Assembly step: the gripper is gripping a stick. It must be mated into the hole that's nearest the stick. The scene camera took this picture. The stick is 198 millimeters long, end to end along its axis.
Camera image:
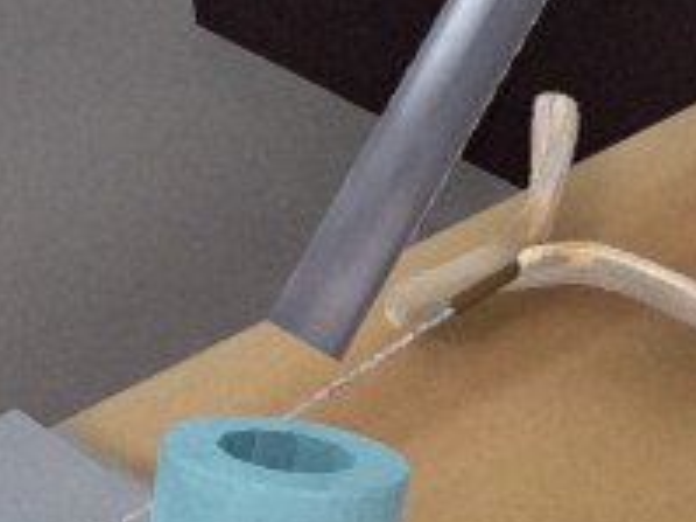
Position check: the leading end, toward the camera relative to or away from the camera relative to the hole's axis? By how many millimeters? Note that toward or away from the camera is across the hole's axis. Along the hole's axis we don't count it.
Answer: toward, 0.3 mm

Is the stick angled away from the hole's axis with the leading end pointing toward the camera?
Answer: yes

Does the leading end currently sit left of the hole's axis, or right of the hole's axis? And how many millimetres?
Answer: right, 0.1 mm

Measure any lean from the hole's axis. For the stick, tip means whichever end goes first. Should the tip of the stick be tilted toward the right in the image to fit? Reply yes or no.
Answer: yes

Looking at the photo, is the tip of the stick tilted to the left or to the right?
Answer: To the left.
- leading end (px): [303, 342]
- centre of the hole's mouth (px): [287, 450]
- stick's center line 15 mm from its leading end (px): [396, 178]
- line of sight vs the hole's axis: 74°

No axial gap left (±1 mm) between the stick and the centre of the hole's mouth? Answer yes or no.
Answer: no
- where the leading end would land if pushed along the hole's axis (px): [287, 451]
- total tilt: 24°
